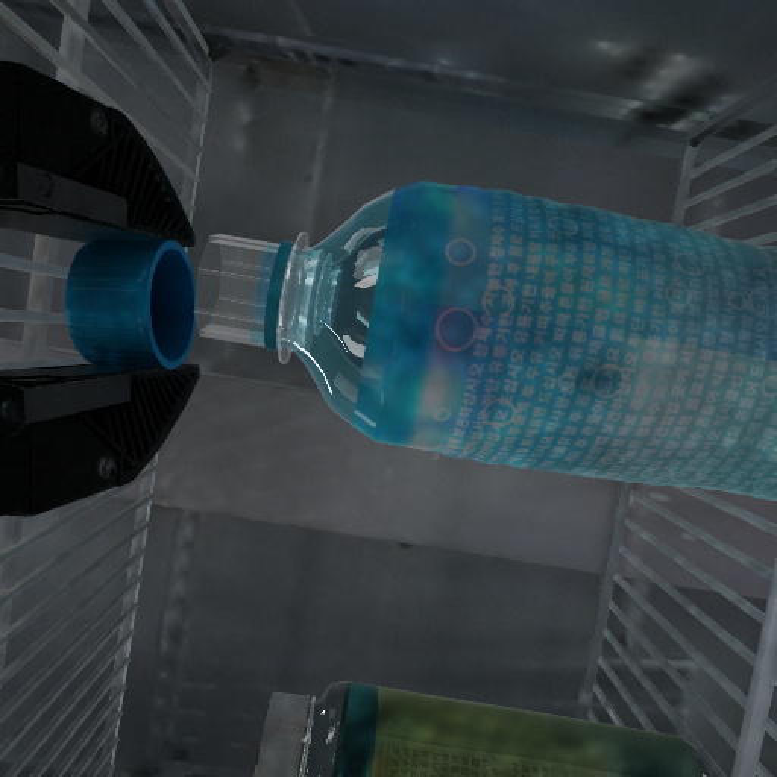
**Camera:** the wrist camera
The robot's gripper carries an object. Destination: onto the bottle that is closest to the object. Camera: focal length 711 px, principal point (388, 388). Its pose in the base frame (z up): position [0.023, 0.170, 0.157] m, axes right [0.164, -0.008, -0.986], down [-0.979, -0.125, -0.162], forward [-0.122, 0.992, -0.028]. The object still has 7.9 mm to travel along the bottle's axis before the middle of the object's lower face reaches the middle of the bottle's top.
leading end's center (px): (174, 305)
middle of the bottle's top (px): (209, 284)
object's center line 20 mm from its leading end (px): (96, 303)
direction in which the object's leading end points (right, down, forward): [1.00, 0.03, -0.08]
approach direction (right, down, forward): [0.99, 0.16, 0.03]
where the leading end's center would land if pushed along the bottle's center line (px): (206, 311)
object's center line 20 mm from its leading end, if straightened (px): (93, 292)
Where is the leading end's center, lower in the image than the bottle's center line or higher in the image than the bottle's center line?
lower
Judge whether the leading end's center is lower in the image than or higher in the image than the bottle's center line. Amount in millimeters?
lower, 6.5 mm
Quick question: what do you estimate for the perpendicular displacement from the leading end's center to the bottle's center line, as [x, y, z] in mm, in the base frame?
[6.5, -0.3, 0.0]
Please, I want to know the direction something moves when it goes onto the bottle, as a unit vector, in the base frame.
[0.00, 0.00, -1.00]
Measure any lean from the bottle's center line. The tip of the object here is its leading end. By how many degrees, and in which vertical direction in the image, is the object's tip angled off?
7.8° up
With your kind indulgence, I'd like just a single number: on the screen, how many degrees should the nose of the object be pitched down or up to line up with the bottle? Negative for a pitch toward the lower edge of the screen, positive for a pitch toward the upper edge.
-7.8°
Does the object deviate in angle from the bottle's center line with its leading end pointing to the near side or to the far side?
near side
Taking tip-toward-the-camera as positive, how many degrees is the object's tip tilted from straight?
5.7 degrees
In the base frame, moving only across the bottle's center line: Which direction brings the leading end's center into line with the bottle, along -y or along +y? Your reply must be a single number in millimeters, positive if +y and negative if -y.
-0.3
